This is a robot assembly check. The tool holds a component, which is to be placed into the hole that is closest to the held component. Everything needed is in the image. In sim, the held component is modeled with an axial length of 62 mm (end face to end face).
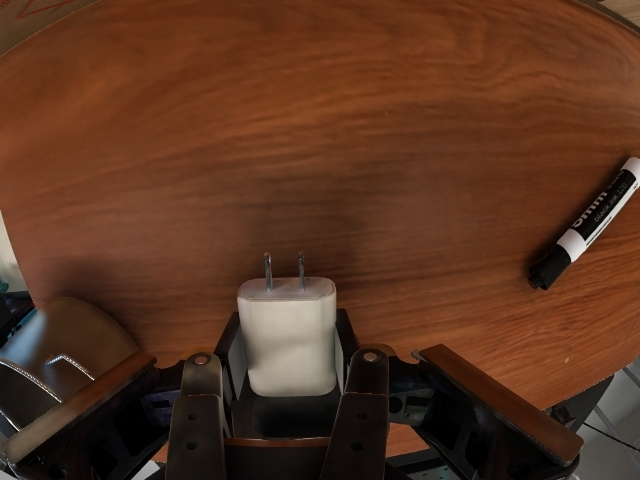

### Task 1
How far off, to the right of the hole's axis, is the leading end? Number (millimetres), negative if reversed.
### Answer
-2.0

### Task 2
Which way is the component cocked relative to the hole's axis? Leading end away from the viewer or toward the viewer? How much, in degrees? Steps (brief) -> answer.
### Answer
If it were straight, the component would be seen about 43° from end-on
It's seen about 51° from end-on
Its tail end leans 51 - 43 = 8° away from the viewer, so its leading end points toward the viewer
So: toward, 8 degrees

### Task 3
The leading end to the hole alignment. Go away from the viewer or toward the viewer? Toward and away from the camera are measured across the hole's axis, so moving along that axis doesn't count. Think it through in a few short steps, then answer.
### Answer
Leading end at (293, 380), hole at (300, 411)
Gap along the axis ≈ 3.6 mm
Pushed straight in, it lands at (293, 385)
Its miss has a component of 26.9 px away from the viewer
Scale that way ≈ 1.66 px/mm
Offset = 26.9 / 1.66 = 16.2 mm
So: toward
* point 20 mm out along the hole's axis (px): (298, 381)
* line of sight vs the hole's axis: 37 degrees
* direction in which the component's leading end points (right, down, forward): [0.02, 0.97, 0.24]
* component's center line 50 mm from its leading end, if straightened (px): (285, 288)
